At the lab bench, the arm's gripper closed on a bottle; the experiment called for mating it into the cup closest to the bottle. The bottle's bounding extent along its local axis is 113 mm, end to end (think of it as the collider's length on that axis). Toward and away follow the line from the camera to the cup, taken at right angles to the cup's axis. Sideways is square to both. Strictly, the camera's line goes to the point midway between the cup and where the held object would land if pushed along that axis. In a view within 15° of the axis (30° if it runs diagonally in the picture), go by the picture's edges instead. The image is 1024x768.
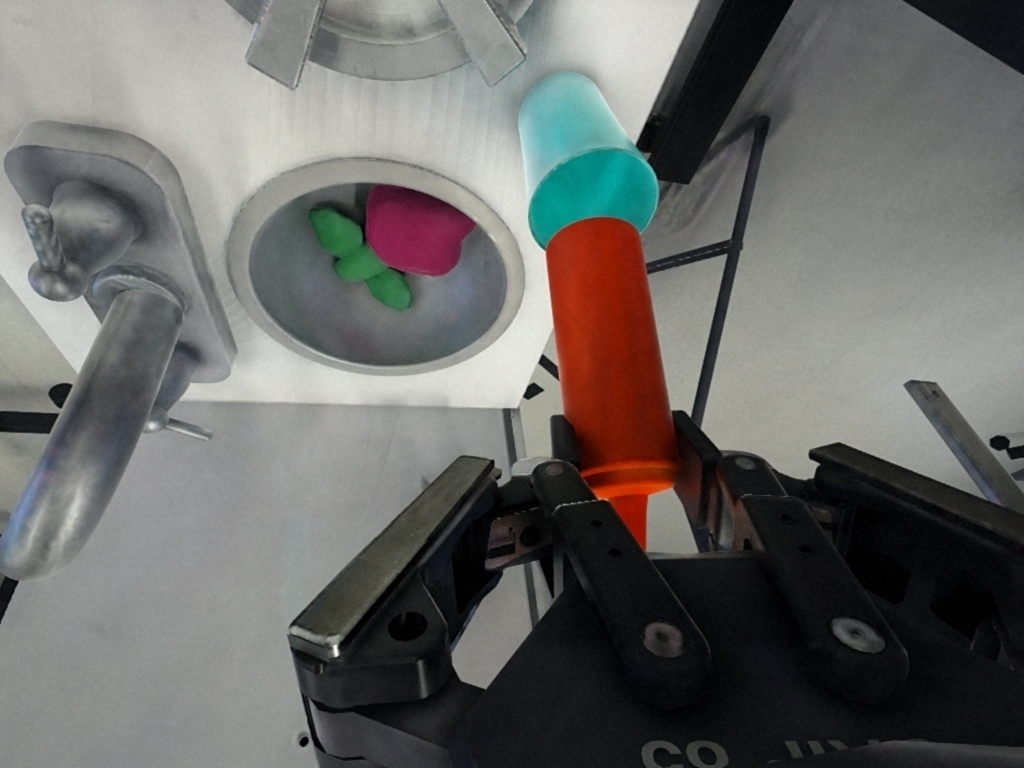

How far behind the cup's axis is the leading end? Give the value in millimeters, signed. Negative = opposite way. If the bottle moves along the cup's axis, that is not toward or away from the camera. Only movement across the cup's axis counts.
10

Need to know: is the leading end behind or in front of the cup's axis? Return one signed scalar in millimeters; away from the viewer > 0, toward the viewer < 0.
10

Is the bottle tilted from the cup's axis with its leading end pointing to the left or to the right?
right

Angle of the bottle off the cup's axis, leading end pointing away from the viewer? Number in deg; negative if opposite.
-12

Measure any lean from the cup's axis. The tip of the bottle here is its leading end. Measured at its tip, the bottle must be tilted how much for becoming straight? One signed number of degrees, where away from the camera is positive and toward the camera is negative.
+12°

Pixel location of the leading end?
[592, 246]

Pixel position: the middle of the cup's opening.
[593, 211]

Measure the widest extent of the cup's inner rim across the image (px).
131

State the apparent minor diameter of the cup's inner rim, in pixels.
101

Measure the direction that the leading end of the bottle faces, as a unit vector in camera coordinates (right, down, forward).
[-0.06, -0.93, 0.35]

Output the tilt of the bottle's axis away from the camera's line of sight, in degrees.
55

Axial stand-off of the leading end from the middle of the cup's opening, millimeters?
7 mm

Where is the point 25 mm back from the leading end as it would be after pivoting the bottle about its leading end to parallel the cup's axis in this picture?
[607, 293]
